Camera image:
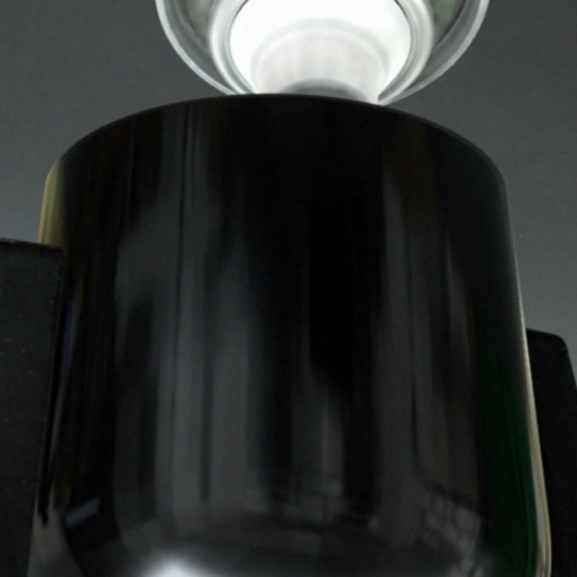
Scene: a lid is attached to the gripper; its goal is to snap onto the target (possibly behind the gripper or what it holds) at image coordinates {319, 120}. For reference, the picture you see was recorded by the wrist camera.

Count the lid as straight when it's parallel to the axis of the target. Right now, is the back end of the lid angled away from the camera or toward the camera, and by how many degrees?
Away from the camera, 12 degrees
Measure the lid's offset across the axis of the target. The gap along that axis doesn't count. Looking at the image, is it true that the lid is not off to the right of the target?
Yes
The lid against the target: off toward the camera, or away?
toward the camera
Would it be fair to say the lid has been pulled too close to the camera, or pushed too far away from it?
pulled
